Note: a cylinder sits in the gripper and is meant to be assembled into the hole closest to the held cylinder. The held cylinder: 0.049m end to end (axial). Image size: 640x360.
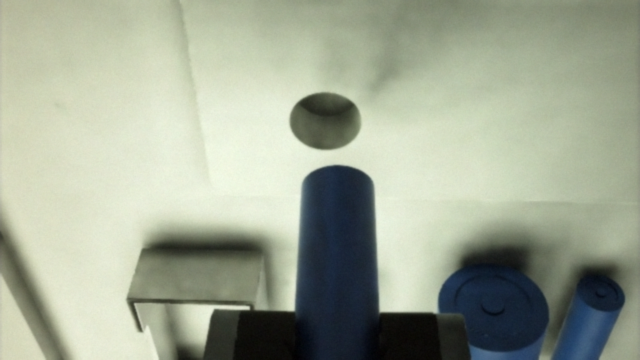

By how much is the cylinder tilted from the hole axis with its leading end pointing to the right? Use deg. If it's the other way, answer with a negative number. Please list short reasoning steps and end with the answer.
Leading end at (337, 187)
30 mm back along its center line: (336, 310)
If it were straight, that would be at (335, 299)
The difference has a component of 2.2 px to the right
At about 5.34 px/mm, that's 2.2 / 5.34 = 0.4 mm
Its rear end leans asin(0.4 / 30) = 1° that way, so its leading end points to the left
Answer: -1
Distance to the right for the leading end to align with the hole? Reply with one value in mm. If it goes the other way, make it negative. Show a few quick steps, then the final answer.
Leading end at (337, 187), hole at (325, 122)
Gap along the axis ≈ 20.3 mm
Pushed straight in, it lands at (339, 129)
Its miss has a component of 13.7 px to the right
Scale that way ≈ 4.16 px/mm
Offset = 13.7 / 4.16 = 3.3 mm
Answer: -3.3
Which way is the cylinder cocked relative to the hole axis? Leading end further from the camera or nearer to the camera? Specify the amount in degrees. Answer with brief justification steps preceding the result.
Leading end at (337, 187)
30 mm back along its center line: (336, 310)
If it were straight, that would be at (335, 299)
The difference has a component of 11.8 px further from the camera
At about 3.22 px/mm, that's 11.8 / 3.22 = 3.7 mm
Its rear end leans asin(3.7 / 30) = 7° that way, so its leading end points nearer to the camera
Answer: nearer, 7 degrees
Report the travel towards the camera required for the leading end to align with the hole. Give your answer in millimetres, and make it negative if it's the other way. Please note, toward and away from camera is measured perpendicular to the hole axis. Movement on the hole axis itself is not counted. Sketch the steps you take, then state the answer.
Leading end at (337, 187), hole at (325, 122)
Gap along the axis ≈ 20.3 mm
Pushed straight in, it lands at (339, 129)
Its miss has a component of 6.8 px further from the camera
Scale that way ≈ 3.28 px/mm
Offset = 6.8 / 3.28 = 2.1 mm
Answer: 2.1
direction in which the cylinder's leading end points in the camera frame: [0.02, -0.76, 0.64]
